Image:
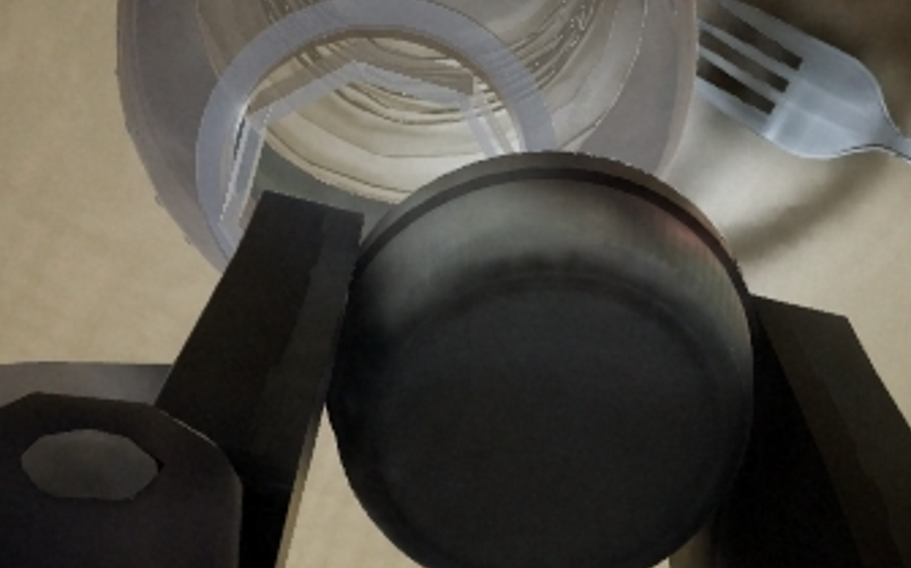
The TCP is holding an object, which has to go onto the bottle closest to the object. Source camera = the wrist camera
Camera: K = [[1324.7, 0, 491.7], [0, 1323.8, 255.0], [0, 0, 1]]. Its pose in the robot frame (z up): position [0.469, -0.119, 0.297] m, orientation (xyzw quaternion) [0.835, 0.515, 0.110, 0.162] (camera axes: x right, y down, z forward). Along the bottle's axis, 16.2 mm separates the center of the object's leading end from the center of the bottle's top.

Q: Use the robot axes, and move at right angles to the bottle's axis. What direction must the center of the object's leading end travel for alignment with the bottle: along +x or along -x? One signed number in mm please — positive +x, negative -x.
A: -9.5
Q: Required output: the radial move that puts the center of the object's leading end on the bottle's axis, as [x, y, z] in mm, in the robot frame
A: [-9.5, -9.2, 0.0]
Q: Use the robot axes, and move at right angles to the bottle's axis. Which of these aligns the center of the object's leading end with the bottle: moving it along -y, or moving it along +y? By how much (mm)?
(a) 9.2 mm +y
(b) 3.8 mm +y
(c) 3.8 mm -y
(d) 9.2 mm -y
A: d
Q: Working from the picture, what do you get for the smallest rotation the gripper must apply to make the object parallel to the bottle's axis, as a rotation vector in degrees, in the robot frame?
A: [-1, -1, 0]
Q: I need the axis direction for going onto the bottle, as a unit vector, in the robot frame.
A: [0.00, 0.00, -1.00]
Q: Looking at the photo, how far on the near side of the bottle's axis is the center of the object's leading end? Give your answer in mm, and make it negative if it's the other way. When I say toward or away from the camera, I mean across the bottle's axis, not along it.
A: -3.9
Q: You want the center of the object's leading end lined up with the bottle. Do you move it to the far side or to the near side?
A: Near side
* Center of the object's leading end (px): (538, 351)
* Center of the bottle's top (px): (372, 211)
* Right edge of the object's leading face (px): (753, 359)
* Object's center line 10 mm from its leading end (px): (543, 426)
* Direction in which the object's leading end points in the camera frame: [0.00, -0.40, 0.91]
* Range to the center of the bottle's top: 10.6 cm
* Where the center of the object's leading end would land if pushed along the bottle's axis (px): (528, 262)
